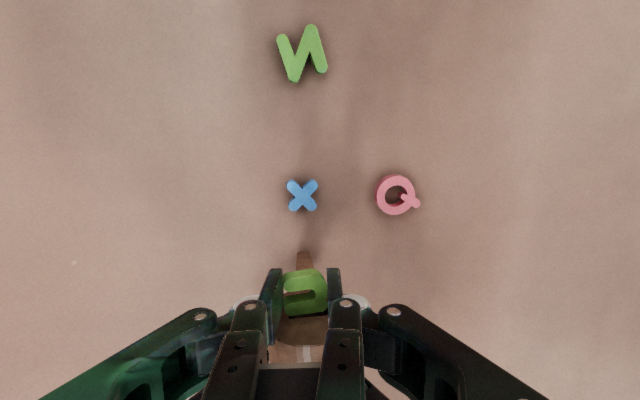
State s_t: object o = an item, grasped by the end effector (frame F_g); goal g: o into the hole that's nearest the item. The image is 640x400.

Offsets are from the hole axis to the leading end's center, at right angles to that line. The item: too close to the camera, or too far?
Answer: Too close
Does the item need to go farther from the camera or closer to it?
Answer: Farther from the camera, by 1.7 mm.
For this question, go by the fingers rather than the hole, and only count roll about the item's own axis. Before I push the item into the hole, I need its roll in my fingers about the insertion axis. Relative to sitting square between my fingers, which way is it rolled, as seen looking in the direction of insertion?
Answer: Counterclockwise
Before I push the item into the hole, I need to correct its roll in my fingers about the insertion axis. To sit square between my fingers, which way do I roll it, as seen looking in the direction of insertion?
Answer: Clockwise
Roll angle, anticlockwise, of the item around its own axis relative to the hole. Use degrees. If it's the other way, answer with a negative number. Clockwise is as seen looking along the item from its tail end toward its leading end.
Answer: 8
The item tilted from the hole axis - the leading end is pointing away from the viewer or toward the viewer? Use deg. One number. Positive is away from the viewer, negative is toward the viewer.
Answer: -1
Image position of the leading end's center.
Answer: (306, 310)
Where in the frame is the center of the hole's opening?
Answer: (309, 311)
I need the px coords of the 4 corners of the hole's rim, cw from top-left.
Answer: (287, 309), (330, 304), (332, 314), (287, 319)
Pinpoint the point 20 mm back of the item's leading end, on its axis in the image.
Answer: (304, 278)
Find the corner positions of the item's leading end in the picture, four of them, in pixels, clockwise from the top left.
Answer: (287, 309), (323, 302), (326, 310), (289, 318)
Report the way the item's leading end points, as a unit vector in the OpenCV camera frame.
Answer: [0.07, 0.97, 0.23]
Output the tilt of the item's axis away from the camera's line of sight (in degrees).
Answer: 56 degrees
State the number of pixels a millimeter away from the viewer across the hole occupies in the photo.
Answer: 1.1
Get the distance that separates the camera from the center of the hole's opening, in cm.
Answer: 17.8 cm
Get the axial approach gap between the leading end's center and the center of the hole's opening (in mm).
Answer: 2.4 mm
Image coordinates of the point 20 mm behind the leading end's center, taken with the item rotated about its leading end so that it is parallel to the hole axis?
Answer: (305, 278)
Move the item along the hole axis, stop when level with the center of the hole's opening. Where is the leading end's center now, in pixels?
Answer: (307, 313)
